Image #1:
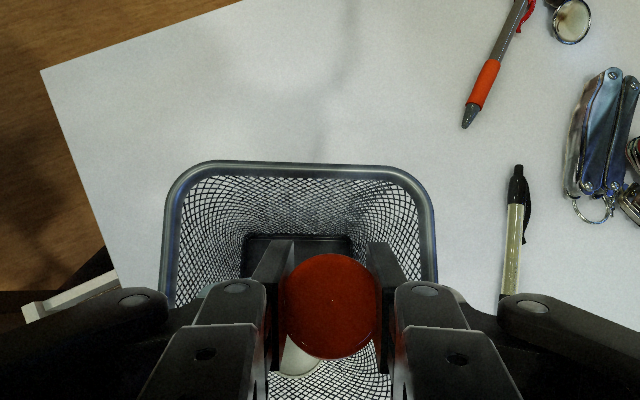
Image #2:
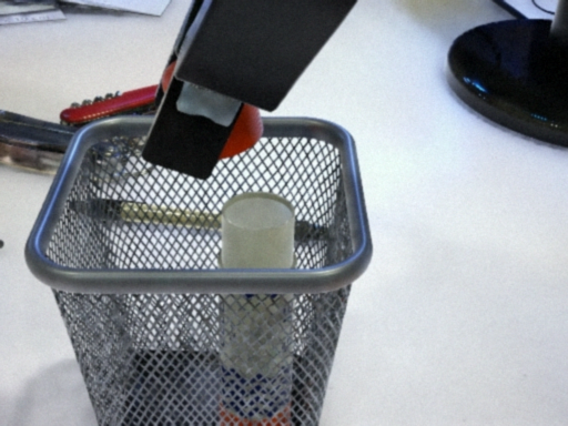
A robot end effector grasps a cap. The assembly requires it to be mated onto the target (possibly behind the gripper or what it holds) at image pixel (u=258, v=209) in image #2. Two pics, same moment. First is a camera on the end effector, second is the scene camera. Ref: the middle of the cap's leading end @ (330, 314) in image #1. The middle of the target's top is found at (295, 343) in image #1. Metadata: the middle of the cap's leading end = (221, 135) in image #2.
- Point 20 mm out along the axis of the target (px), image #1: (296, 354)
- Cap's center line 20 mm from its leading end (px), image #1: (330, 305)
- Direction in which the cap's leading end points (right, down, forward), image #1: [0.02, 0.39, 0.92]
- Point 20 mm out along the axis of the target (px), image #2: (258, 155)
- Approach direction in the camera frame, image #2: [-0.02, 0.84, 0.54]
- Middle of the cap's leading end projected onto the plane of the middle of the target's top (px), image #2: (222, 192)
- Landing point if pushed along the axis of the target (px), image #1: (324, 309)
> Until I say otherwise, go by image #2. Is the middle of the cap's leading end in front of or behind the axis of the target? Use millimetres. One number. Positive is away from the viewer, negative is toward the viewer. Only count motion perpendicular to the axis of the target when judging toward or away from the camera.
10.9
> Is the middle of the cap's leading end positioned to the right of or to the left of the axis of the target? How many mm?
Left, 11.6 mm
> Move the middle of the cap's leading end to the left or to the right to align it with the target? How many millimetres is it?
Right, 11.6 mm
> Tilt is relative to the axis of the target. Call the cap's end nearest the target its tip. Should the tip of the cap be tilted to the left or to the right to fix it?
The tip should be tilted to the left.
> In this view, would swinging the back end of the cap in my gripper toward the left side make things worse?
Yes
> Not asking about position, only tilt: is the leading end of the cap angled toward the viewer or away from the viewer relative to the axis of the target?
Away
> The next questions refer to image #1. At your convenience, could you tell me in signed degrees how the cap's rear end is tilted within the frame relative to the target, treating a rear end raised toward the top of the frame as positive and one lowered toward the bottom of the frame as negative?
+12°
